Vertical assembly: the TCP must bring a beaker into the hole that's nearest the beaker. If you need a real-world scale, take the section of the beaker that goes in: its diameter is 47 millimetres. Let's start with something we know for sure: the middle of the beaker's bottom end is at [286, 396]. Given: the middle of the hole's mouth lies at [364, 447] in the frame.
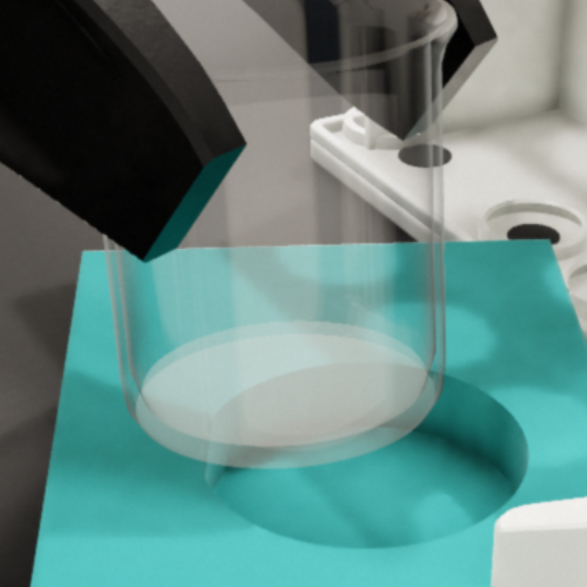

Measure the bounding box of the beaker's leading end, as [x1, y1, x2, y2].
[130, 332, 440, 471]
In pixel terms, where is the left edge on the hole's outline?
[198, 449]
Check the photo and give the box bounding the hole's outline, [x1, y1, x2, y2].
[200, 362, 528, 548]
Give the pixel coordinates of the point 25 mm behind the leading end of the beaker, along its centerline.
[275, 235]
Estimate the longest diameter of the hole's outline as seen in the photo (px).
328
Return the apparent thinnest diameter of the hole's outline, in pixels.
185
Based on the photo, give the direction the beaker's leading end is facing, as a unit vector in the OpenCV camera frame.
[0.02, 0.88, 0.47]
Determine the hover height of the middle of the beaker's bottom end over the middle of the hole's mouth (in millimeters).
5.5
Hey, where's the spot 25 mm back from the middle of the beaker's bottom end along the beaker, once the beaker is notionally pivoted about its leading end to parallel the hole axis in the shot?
[281, 243]
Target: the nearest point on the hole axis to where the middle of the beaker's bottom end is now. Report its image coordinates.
[364, 416]
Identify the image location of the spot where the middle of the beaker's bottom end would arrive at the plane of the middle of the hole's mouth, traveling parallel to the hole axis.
[286, 427]
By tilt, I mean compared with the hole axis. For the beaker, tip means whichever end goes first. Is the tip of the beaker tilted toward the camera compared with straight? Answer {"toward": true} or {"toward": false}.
{"toward": true}
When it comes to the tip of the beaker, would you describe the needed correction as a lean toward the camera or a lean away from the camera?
Away
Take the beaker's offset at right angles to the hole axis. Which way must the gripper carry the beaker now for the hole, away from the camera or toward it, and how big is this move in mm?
Toward the camera, 5.6 mm.
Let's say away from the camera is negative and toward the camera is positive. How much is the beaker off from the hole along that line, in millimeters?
-5.6 mm
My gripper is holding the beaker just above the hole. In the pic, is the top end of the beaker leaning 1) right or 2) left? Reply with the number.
2
